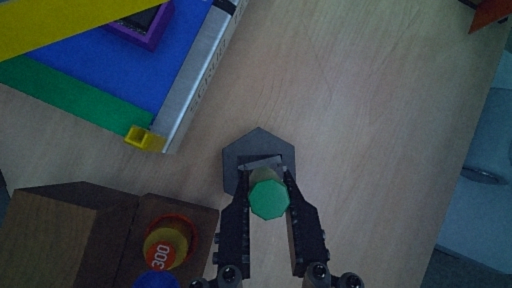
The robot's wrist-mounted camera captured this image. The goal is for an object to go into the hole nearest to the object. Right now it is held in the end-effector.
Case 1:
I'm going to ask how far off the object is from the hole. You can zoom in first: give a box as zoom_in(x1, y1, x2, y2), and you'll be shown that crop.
zoom_in(210, 130, 350, 270)
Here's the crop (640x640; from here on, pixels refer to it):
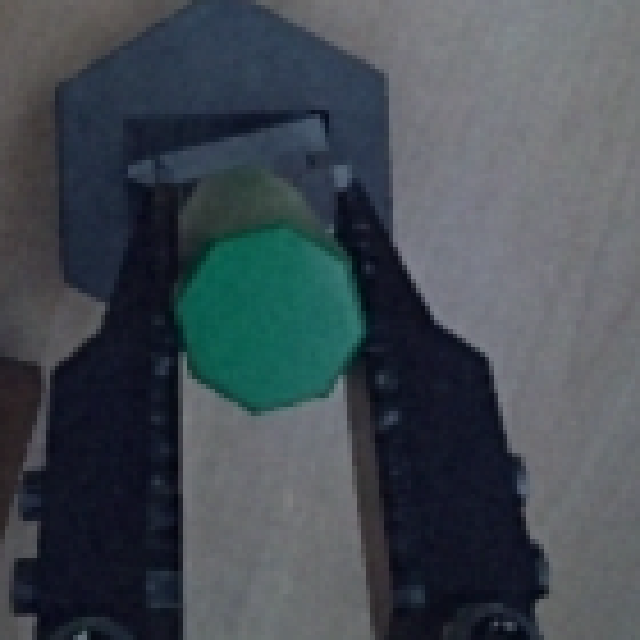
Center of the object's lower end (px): (235, 195)
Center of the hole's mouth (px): (229, 176)
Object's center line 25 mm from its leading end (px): (240, 211)
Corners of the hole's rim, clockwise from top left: (123, 117), (328, 109), (333, 233), (128, 245)
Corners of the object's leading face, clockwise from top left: (123, 162), (319, 113), (348, 228), (152, 277)
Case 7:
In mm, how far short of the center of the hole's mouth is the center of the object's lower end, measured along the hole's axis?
Unclear from nearly end-on: probably 0 to 26 mm. A side view would help.
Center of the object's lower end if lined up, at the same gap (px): (233, 177)
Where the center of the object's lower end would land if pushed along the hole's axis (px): (232, 194)
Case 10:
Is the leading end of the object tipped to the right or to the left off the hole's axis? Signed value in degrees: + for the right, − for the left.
+7
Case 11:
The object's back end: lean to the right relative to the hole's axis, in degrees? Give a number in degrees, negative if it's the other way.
-7
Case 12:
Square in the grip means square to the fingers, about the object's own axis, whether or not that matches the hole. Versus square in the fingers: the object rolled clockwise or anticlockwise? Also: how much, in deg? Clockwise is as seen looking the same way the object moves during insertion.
13 degrees anticlockwise
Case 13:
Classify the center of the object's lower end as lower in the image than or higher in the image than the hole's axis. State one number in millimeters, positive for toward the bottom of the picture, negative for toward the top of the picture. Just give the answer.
+3.7
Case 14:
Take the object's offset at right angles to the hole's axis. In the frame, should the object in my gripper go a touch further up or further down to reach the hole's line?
up
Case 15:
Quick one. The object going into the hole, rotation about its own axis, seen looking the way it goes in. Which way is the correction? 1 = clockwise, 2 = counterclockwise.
1
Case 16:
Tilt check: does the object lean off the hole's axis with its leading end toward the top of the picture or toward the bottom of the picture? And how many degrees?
3 degrees up
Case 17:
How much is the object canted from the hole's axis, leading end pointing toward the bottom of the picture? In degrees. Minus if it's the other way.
-3
